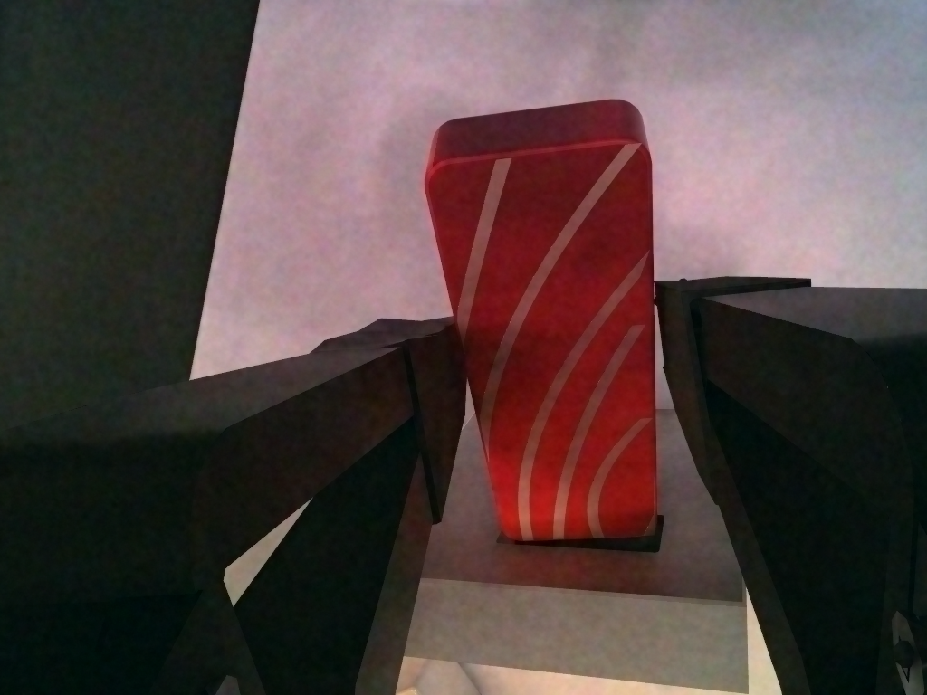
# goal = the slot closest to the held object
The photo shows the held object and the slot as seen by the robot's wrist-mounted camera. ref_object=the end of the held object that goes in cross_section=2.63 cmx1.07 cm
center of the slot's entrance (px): [580, 529]
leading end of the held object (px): [579, 515]
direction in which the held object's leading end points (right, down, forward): [0.16, 0.74, 0.65]
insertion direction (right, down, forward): [0.12, 0.95, 0.29]
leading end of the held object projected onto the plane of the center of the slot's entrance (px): [580, 527]
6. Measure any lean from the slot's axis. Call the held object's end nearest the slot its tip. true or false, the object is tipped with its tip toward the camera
false
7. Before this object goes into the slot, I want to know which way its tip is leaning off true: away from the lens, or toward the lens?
Away from the lens
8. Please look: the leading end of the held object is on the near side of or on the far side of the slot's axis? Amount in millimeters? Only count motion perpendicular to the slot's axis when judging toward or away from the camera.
far side, 1 mm
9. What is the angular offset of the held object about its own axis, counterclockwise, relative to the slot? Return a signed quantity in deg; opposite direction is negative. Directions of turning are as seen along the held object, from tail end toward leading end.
10
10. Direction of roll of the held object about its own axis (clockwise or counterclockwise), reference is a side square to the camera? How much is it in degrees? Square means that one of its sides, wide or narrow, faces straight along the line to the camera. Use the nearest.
clockwise, 3 degrees
